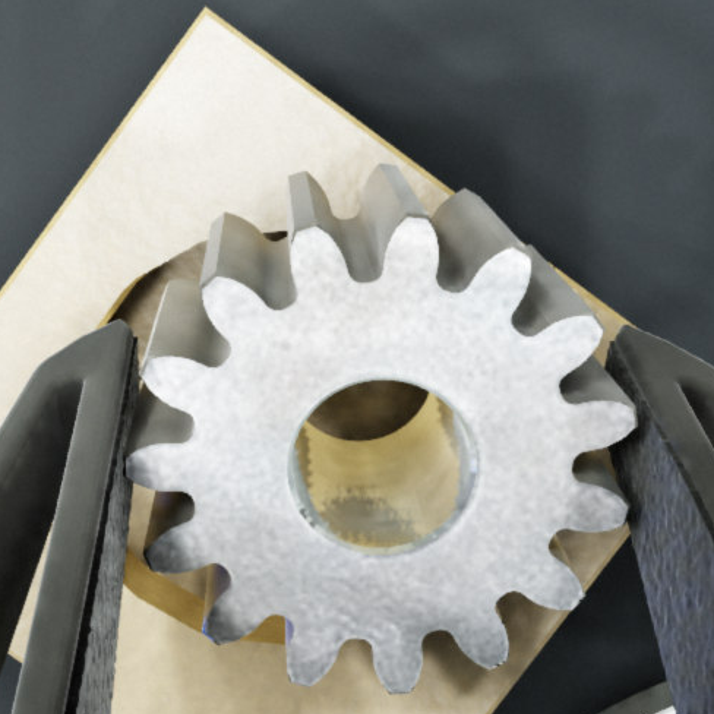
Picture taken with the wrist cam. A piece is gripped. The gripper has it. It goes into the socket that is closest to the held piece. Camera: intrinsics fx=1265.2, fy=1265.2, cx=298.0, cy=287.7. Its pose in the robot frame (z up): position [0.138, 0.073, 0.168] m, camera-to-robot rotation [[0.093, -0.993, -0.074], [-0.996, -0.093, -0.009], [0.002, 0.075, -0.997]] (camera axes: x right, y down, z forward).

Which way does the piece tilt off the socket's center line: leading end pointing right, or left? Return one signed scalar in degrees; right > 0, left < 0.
-1

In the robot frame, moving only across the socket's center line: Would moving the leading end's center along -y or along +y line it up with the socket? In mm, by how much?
+y, 8.2 mm

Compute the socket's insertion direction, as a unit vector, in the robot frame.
[0.00, 0.00, -1.00]

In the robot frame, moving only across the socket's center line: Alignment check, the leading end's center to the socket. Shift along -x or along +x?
-x

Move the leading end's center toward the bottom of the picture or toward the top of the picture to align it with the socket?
down

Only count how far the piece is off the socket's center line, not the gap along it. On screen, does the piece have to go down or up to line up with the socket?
Down

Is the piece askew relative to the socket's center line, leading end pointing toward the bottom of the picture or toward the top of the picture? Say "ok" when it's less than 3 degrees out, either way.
up

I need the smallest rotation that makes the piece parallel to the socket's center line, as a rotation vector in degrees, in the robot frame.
[-2, 10, 0]

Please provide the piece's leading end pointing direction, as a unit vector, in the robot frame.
[0.18, 0.04, -0.98]

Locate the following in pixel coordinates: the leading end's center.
x=359, y=370

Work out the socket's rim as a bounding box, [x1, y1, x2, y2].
[61, 231, 477, 642]

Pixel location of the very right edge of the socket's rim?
x=481, y=440

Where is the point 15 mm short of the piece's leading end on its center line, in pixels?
x=371, y=423

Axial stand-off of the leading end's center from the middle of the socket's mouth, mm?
Unclear when looking along the axis: roughly 0 to 14 mm. A side view would help.

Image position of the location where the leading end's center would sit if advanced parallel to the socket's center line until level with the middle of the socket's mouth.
x=356, y=362

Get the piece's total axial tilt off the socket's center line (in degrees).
10 degrees

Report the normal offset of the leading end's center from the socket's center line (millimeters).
12.3 mm
